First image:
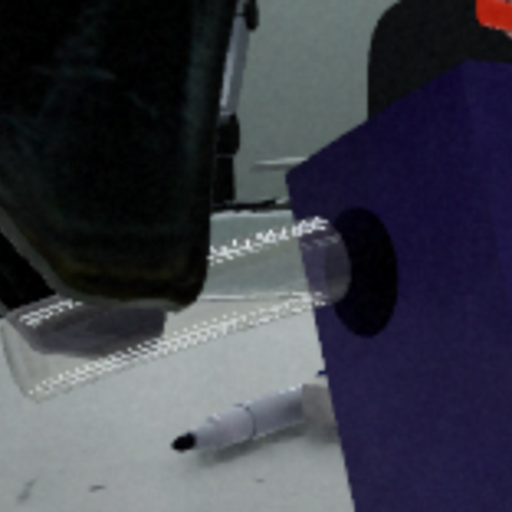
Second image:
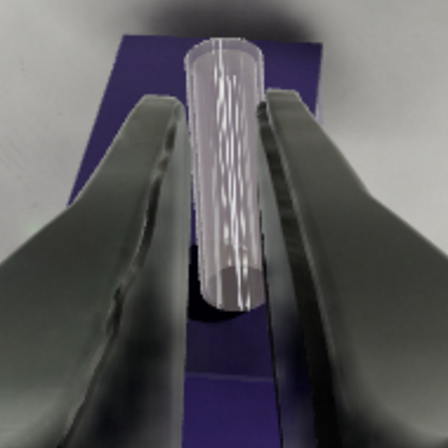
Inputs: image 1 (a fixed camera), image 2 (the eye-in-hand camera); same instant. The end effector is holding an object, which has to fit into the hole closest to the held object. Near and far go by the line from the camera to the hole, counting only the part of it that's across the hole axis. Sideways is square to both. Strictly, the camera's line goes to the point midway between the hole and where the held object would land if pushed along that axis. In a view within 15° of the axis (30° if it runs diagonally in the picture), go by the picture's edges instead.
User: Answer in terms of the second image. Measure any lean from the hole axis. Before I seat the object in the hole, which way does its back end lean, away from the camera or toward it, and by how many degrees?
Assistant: Away from the camera, by 8 degrees.
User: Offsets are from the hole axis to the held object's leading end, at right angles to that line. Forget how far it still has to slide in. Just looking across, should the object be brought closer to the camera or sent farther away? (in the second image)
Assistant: farther away
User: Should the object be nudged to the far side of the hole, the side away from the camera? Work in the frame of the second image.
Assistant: Yes
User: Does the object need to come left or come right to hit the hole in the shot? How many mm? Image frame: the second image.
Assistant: Left, 3.3 mm
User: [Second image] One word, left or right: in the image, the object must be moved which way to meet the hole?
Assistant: left
